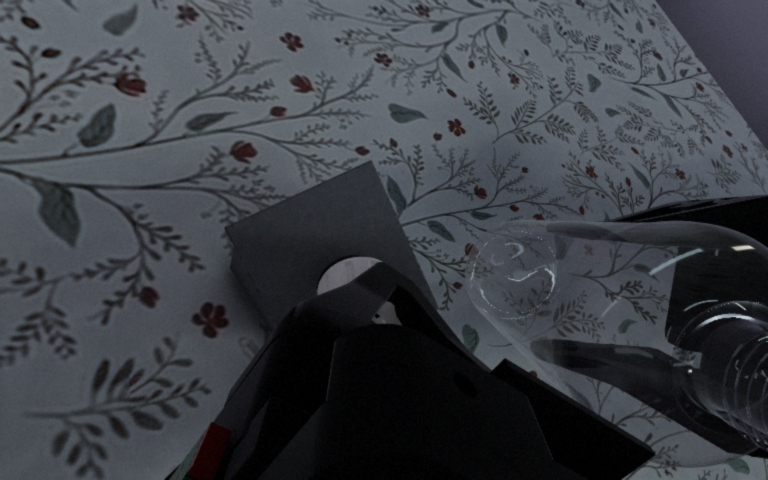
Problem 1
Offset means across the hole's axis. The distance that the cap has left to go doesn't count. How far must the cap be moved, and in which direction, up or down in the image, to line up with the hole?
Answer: 4 mm down
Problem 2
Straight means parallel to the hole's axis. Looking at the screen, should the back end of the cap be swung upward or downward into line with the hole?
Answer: upward
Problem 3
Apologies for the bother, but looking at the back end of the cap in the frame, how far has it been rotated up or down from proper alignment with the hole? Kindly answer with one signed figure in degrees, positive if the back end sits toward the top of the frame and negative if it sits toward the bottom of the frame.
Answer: -26°
